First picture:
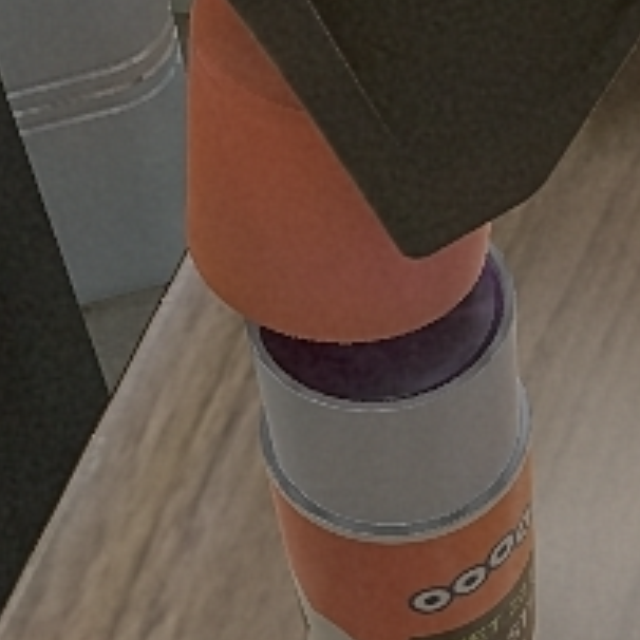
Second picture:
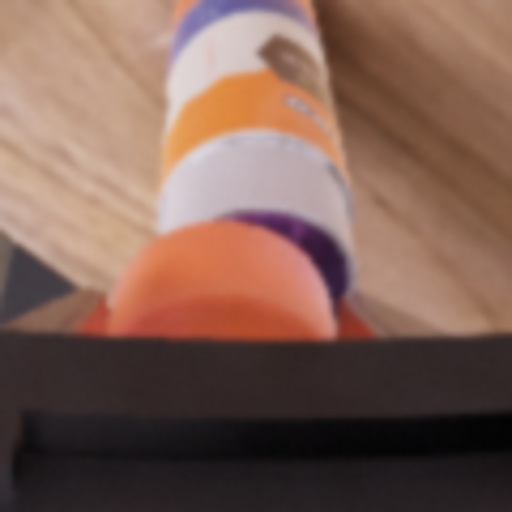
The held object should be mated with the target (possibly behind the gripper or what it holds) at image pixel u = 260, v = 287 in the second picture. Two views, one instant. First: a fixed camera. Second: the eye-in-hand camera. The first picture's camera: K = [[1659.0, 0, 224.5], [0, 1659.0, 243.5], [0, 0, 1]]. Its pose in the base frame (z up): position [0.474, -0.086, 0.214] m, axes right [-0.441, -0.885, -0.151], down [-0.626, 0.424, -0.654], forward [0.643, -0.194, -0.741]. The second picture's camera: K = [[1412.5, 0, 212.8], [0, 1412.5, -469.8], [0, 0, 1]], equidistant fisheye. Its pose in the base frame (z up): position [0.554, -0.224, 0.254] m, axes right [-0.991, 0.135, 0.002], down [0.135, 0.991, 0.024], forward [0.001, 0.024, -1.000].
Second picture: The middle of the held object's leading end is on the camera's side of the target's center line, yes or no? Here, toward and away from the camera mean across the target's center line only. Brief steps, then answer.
The second picture: leading end at (220, 319), target at (260, 287)
The first picture: leading end at (336, 231), target at (378, 299)
Let g be the gap along the axis, d the offset away from the second picture's camera, and s the offset to the right in the second picture
s ≈ -5.1 mm
In the second picture it looks 3.8 mm out along the axis: 0.53 g + 0.85 d + 0.02 s = 3.8
In the first picture it looks 6.6 mm out along the axis: 0.63 g - 0.25 d - 0.73 s = 6.6
Solving: g = 5.1 mm, d = 1.4 mm
Answer: No

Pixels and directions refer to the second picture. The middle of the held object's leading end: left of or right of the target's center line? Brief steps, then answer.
Leading end at (220, 319), target at (260, 287)
Gap along the axis ≈ 5.0 mm
Pushed straight on, it lands at (220, 298)
Its miss has a component of 40.7 px left
Scale that way ≈ 8.0 px/mm
Offset = 40.7 / 8.0 = 5.1 mm
Answer: Left

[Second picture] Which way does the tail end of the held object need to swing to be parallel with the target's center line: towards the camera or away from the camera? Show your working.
Leading end at (220, 319)
10 mm back along its center line: (220, 352)
If it were straight, that would be at (221, 364)
The difference has a component of 11.5 px towards the camera
At about 6.7 px/mm, that's 11.5 / 6.7 = 1.7 mm
Its tail end leans asin(1.7 / 10) = 10° that way, so its leading end points away from the camera
Answer: Away
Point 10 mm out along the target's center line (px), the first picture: (368, 226)
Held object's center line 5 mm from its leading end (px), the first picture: (339, 191)
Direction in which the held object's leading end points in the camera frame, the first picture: [-0.01, 0.71, 0.71]
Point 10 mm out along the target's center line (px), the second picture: (263, 330)
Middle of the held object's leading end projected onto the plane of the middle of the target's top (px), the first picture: (341, 267)

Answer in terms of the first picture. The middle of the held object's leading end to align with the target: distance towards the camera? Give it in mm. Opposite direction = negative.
4.4

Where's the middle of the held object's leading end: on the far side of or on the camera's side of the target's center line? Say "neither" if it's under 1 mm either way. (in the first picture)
Far side
